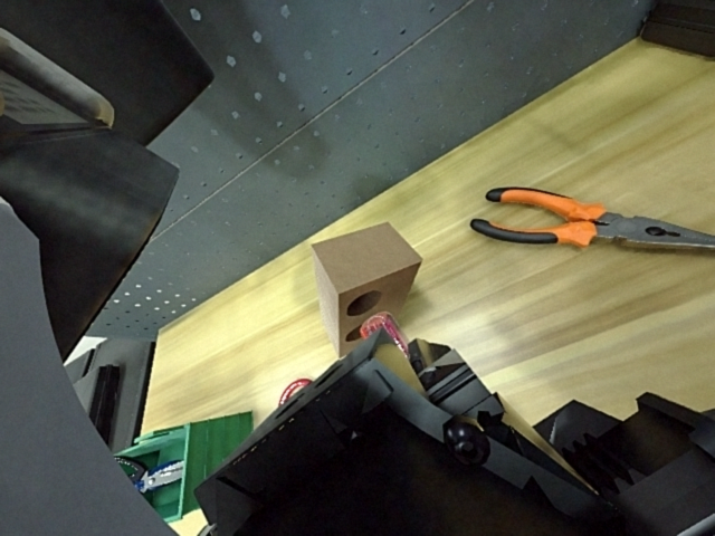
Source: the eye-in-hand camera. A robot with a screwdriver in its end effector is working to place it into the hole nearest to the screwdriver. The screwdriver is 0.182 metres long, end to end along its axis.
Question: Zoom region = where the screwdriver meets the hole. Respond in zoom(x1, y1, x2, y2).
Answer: zoom(300, 260, 420, 380)
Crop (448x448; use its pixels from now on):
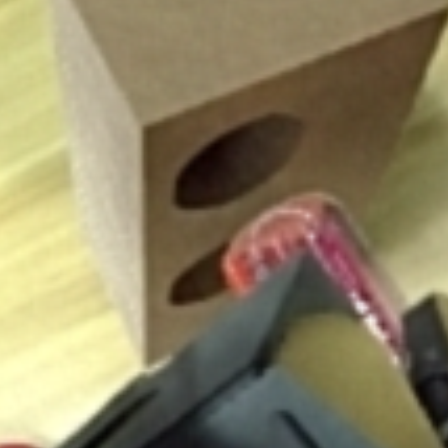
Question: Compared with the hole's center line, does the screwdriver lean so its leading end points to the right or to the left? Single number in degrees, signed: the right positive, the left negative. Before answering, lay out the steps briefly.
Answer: Leading end at (276, 227)
10 mm back along its center line: (308, 279)
If it were straight, that would be at (308, 279)
The difference has a component of 0.2 px to the right
At about 6.32 px/mm, that's 0.2 / 6.32 = 0.0 mm
Its tail end leans asin(0.0 / 10) = 0° that way
=> 0
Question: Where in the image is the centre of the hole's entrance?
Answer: (240, 163)
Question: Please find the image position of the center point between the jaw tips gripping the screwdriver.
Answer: (394, 396)
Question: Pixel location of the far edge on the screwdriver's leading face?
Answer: (287, 244)
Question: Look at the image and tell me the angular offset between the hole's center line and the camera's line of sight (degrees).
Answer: 65°
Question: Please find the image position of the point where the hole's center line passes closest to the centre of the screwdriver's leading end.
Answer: (280, 228)
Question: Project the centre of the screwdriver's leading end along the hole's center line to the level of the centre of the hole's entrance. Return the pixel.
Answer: (235, 161)
